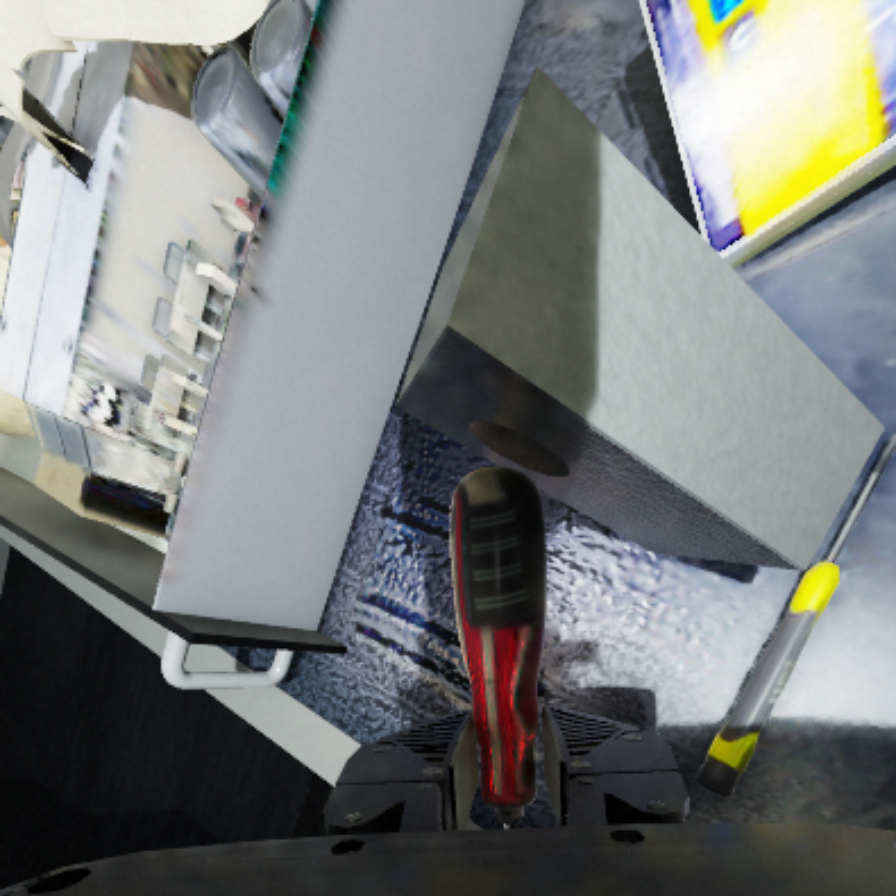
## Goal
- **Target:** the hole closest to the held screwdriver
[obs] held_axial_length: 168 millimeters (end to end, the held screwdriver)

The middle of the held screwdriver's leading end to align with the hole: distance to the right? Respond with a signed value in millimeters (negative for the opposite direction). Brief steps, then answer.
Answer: Leading end at (494, 468), hole at (520, 451)
Gap along the axis ≈ 5.6 mm
Pushed straight in, it lands at (501, 450)
Its miss has a component of 17.5 px to the left
Scale that way ≈ 3.25 px/mm
Offset = 17.5 / 3.25 = 5.4 mm
Final answer: 5.4
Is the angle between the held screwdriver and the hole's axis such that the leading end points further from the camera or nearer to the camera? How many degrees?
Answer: Further, 3 degrees
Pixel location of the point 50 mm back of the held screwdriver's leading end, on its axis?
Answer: (502, 623)
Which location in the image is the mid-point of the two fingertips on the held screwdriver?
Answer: (510, 743)
